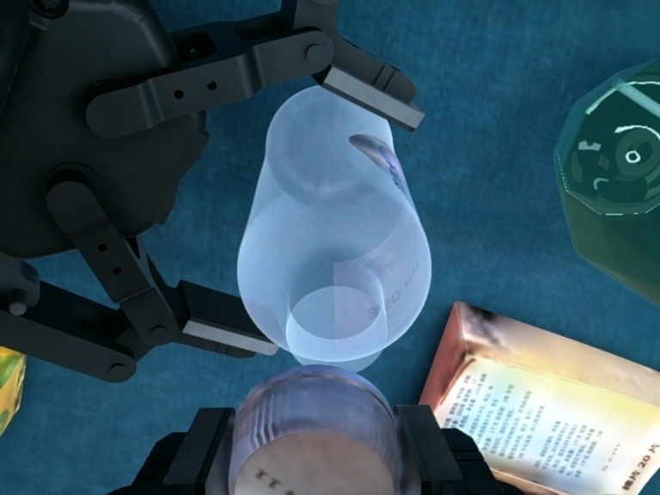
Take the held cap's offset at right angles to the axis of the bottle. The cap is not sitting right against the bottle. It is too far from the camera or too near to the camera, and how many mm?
Too far from the camera, by 5 mm.
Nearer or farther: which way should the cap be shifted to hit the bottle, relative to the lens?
Nearer
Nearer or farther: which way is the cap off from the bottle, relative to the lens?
Farther
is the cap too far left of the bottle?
yes
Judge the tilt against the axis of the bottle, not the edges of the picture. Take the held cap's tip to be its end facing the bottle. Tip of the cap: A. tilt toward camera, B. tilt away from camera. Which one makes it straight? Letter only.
B
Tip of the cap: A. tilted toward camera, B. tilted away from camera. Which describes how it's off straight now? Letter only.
A
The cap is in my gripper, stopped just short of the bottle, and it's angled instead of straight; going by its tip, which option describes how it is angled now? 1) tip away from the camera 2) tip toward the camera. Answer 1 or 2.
2
